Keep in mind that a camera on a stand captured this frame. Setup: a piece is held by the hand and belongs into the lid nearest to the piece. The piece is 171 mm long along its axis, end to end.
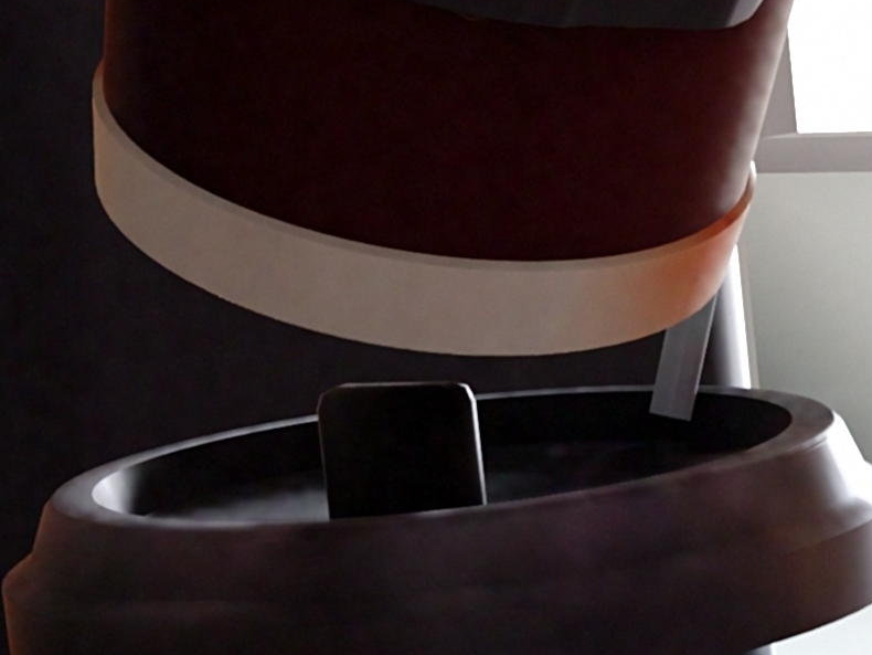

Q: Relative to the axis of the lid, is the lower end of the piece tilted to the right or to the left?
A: left

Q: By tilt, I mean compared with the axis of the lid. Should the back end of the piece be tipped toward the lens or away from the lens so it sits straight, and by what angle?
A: Away from the lens, 20°

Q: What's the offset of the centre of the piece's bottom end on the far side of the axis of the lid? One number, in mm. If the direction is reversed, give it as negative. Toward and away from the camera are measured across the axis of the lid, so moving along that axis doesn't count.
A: 0.1

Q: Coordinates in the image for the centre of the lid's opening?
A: [443, 451]

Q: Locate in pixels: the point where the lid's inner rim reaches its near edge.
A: [450, 508]

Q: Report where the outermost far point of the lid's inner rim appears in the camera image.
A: [438, 403]

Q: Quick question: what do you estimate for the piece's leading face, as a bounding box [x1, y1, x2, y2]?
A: [93, 87, 725, 362]

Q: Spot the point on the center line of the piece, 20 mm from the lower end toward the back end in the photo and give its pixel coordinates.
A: [442, 30]

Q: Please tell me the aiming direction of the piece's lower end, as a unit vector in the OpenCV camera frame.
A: [-0.16, 0.88, 0.45]

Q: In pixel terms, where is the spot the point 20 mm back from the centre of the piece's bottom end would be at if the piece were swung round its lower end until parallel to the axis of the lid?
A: [391, 16]

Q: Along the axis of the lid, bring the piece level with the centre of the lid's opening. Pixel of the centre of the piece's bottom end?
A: [439, 451]
